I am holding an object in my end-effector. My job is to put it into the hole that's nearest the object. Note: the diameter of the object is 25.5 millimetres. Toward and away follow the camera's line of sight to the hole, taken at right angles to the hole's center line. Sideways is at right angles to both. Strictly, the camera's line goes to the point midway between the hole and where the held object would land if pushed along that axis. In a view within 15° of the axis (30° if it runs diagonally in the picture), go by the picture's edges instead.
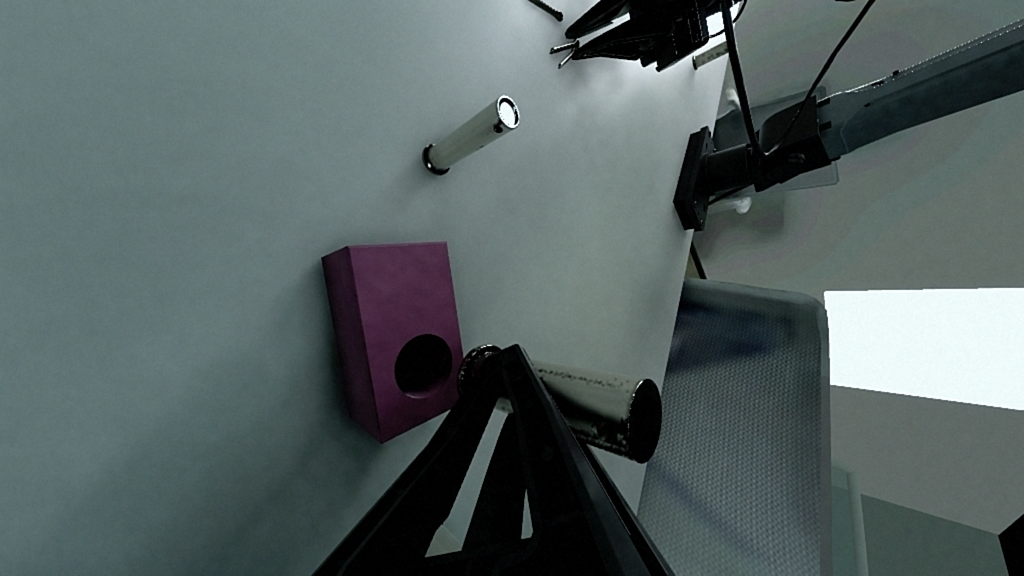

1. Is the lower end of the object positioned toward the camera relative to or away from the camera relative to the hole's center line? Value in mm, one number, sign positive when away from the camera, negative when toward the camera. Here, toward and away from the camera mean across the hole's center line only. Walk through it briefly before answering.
Leading end at [483, 376], hole at [425, 365]
Gap along the axis ≈ 23.3 mm
Pushed straight in, it lands at [450, 367]
Its miss has a component of 24.6 px away from the camera
Scale that way ≈ 1.94 px/mm
Offset = 24.6 / 1.94 = 12.7 mm
Final answer: 12.7
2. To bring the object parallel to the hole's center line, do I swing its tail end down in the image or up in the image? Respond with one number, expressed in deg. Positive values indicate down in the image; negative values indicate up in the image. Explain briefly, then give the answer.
Leading end at [483, 376]
50 mm back along its center line: [594, 406]
If it were straight, that would be at [595, 406]
The difference has a component of 0.6 px up in the image
At about 3.75 px/mm, that's 0.6 / 3.75 = 0.2 mm
Its tail end leans asin(0.2 / 50) = 0° that way
Final answer: 0
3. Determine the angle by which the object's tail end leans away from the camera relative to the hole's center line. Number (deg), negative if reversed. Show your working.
Leading end at [483, 376]
50 mm back along its center line: [594, 406]
If it were straight, that would be at [595, 406]
The difference has a component of 0.6 px toward the camera
At about 1.86 px/mm, that's 0.6 / 1.86 = 0.3 mm
Its tail end leans asin(0.3 / 50) = 0° that way
Final answer: 0
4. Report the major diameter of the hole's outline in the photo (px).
66 px
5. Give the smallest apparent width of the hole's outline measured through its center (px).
55 px
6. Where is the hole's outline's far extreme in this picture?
[450, 372]
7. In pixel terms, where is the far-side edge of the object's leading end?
[505, 382]
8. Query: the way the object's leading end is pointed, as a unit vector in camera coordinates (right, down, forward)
[-0.69, 0.04, 0.72]
